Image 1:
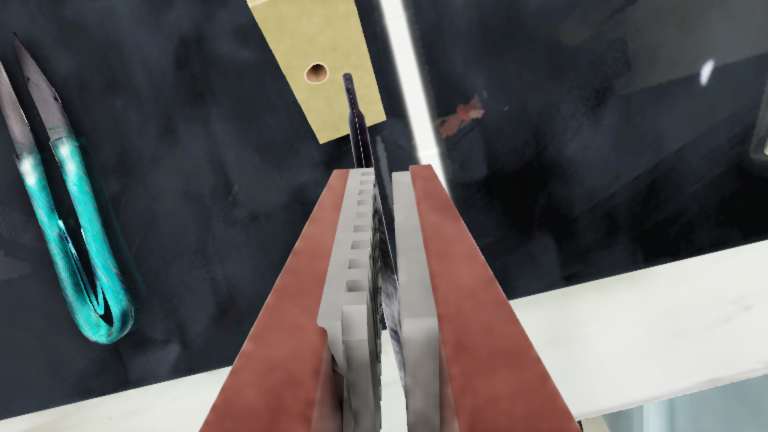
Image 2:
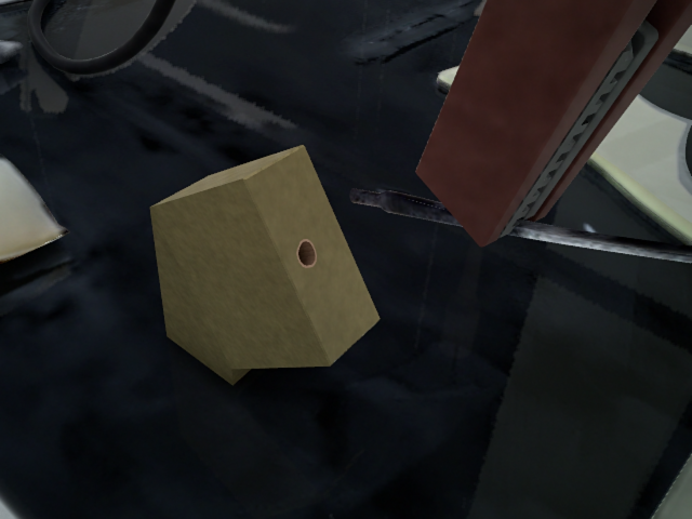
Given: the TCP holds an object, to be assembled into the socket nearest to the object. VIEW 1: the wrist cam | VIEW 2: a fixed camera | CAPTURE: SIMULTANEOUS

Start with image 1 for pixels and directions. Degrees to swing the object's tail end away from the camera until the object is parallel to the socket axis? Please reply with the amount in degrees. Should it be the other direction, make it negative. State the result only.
-16
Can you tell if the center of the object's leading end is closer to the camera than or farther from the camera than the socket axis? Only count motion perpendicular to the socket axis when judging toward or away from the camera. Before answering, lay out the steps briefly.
Image 1: leading end at (346,75), socket at (317,73)
Image 2: leading end at (352,195), socket at (306,253)
Let g be the gap along the axis, d the offset away from image 1's camera, and s the offset to the right in image 1
s ≈ 6.0 mm
In image 1 it looks 2.1 mm out along the axis: 0.66 g + 0.75 d - 0.03 s = 2.1
In image 2 it looks -10.4 mm across the axis (down is positive): 0.95 d - 0.3 s = -10.4
Solving: g = 13.7 mm, d = -9.1 mm
Answer: Closer
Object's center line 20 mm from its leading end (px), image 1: (367,166)
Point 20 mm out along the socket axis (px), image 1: (337,135)
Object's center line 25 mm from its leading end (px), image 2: (448,211)
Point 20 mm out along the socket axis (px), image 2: (374,241)
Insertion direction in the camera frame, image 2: [-0.72, 0.12, 0.68]
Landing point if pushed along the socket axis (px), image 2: (308,206)
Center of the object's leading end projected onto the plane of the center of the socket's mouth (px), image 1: (331,33)
